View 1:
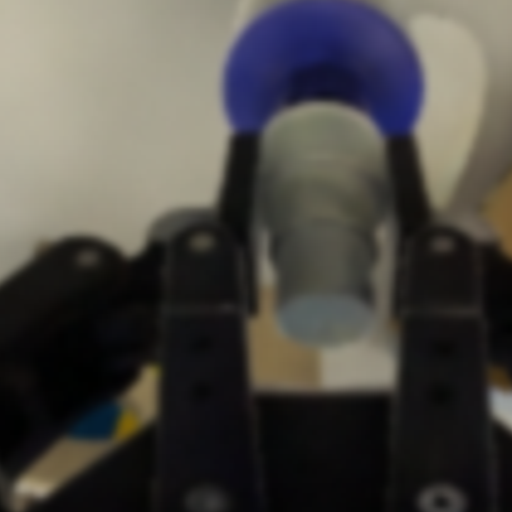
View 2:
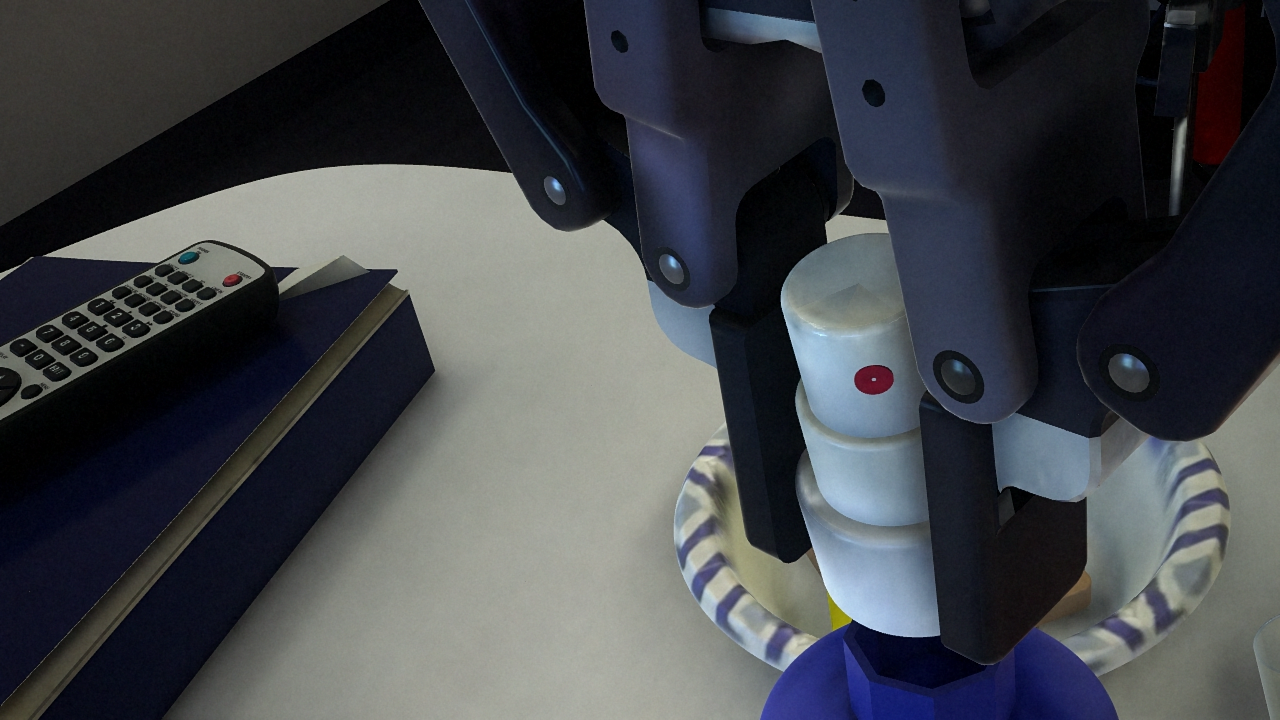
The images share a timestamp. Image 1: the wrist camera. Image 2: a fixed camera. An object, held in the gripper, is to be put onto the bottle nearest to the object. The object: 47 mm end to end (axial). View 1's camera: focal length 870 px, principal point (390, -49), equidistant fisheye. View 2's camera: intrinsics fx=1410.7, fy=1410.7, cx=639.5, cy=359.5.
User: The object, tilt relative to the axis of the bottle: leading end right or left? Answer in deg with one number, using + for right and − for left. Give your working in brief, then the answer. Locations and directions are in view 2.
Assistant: Leading end at (926, 552)
30 mm back along its center line: (884, 386)
If it were straight, that would be at (910, 364)
The difference has a component of 28.0 px left
At about 8.68 px/mm, that's 28.0 / 8.68 = 3.2 mm
Its tail end leans asin(3.2 / 30) = 6° that way, so its leading end points right
Final answer: +6

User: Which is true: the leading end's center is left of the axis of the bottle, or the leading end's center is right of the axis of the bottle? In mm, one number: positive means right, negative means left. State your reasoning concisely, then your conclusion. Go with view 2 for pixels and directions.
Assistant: Leading end at (926, 552), bottle at (926, 633)
Gap along the axis ≈ 12.9 mm
Pushed straight on, it lands at (932, 623)
Its miss has a component of 6.3 px right
Scale that way ≈ 7.59 px/mm
Offset = 6.3 / 7.59 = 0.8 mm
Final answer: +0.8

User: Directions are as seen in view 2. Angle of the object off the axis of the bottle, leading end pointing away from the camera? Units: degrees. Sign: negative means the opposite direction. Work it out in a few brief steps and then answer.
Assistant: Leading end at (926, 552)
30 mm back along its center line: (884, 386)
If it were straight, that would be at (910, 364)
The difference has a component of 17.0 px closer to the camera
At about 4.98 px/mm, that's 17.0 / 4.98 = 3.4 mm
Its tail end leans asin(3.4 / 30) = 7° that way, so its leading end points farther from the camera
Final answer: +7

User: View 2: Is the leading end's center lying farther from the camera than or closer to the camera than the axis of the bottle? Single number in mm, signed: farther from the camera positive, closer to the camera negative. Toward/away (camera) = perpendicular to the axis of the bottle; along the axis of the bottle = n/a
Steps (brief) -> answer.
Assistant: View 2: leading end at (926, 552), bottle at (926, 633)
View 1: leading end at (321, 151), bottle at (322, 129)
Let g be the gap along the axis, d the offset away from view 2's camera, and s the offset to the right in view 2
s ≈ 0.8 mm
In view 2 it looks 10.2 mm out along the axis: 0.7 g + 0.72 d = 10.2
In view 1 it looks 4.7 mm out along the axis: 0.49 g - 0.69 d - 0.54 s = 4.7
Solving: g = 12.8 mm, d = 1.7 mm
Final answer: +1.7
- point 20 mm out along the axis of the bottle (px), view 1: (323, 175)
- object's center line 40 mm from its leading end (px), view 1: (321, 290)
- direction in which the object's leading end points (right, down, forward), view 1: [-0.06, -0.44, 0.89]
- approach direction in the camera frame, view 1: [-0.08, -0.30, 0.95]
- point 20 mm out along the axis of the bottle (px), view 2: (916, 520)
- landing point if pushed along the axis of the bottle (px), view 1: (320, 122)
